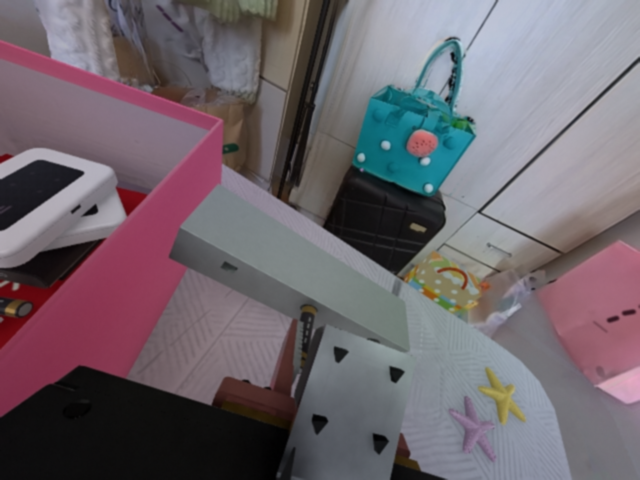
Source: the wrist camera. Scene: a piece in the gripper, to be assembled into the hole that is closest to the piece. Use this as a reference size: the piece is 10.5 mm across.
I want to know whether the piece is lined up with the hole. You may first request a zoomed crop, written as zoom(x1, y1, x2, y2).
zoom(270, 270, 370, 370)
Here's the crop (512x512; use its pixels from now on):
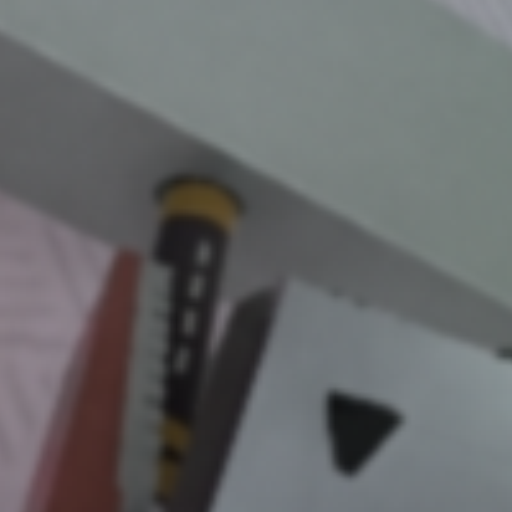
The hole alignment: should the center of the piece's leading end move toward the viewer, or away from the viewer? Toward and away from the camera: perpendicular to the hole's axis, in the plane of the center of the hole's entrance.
Away
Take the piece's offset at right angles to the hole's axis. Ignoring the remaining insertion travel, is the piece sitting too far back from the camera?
No.
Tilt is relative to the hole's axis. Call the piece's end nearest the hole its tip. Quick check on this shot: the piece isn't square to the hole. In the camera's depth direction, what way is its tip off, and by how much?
Away from the camera, 6.5°
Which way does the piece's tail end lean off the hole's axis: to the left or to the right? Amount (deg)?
0.1 deg right
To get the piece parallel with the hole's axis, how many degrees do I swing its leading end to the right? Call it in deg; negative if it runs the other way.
0.1
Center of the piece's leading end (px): [202, 198]
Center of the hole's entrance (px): [198, 201]
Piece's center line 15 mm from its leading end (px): [182, 292]
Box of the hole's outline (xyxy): [154, 176, 244, 224]
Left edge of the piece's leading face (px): [166, 190]
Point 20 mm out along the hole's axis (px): [169, 332]
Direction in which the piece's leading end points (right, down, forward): [0.15, -0.61, 0.78]
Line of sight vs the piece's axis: 55.0 deg
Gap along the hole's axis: 2.2 mm
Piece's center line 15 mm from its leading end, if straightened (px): [180, 298]
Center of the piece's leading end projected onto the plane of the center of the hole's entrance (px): [205, 184]
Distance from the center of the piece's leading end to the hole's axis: 5.0 mm
